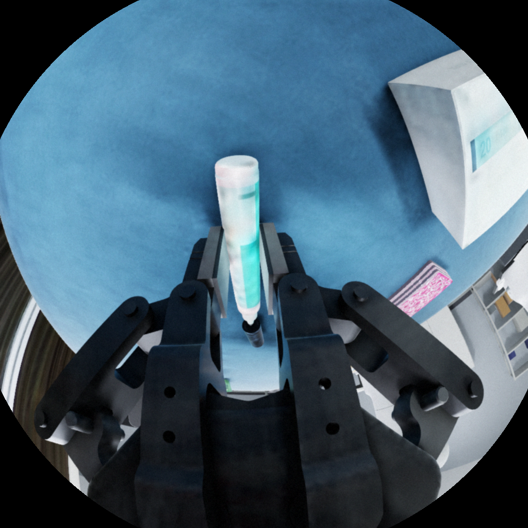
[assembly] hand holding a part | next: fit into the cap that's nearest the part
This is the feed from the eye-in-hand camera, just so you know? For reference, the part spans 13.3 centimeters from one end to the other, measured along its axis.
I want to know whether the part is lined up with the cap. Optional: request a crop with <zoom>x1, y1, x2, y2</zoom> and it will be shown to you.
<zoom>200, 280, 300, 380</zoom>
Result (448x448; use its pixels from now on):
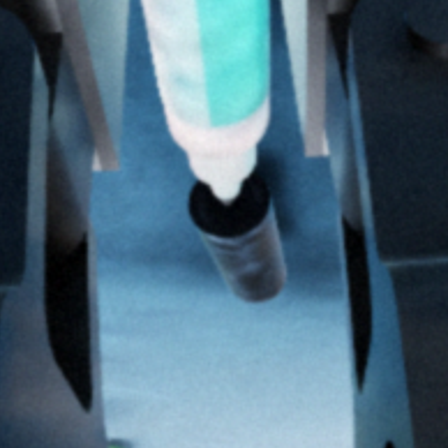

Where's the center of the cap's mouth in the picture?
(228, 200)

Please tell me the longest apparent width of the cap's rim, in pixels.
64

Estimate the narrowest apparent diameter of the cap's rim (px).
56

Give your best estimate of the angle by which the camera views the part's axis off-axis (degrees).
25

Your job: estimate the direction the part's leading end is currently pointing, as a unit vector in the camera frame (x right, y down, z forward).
[-0.01, 0.68, 0.74]

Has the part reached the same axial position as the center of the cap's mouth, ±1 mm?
No

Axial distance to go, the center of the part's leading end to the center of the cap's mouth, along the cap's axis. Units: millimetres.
5 mm

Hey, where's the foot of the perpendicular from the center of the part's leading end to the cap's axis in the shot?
(224, 190)

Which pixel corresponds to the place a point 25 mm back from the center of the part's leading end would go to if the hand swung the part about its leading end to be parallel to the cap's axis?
(204, 136)

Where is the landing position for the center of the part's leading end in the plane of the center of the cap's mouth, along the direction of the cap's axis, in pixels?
(231, 210)

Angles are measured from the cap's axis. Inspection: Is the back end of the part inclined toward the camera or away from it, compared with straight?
The back end is inclined 2° toward the camera.

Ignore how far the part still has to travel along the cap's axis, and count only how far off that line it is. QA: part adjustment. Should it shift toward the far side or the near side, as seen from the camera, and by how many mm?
Far side, 2 mm
